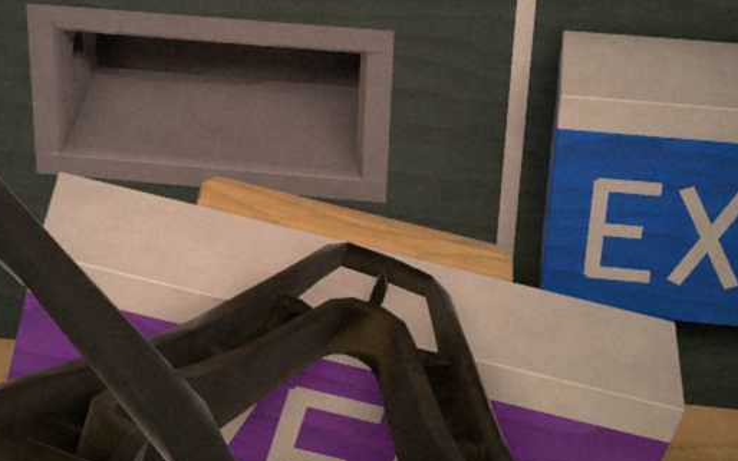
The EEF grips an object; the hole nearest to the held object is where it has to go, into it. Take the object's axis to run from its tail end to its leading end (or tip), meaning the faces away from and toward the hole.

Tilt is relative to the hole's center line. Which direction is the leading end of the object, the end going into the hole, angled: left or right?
left

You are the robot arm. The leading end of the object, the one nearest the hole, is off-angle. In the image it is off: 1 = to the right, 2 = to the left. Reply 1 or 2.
2

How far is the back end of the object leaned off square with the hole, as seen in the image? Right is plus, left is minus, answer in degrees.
3°

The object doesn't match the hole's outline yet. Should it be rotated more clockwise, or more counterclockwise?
It should be rotated more counterclockwise.

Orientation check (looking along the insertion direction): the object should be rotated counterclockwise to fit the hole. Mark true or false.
True

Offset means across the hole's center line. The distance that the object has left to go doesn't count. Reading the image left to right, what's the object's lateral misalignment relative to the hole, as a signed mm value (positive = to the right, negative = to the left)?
+22 mm

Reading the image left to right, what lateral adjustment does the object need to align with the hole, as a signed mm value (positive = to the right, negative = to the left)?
-22 mm

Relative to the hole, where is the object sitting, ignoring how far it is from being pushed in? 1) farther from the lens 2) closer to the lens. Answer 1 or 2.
1

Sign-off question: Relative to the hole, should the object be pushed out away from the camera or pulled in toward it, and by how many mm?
In toward the camera, 1 mm

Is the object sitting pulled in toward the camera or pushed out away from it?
Pushed out away from the camera, 1 mm.
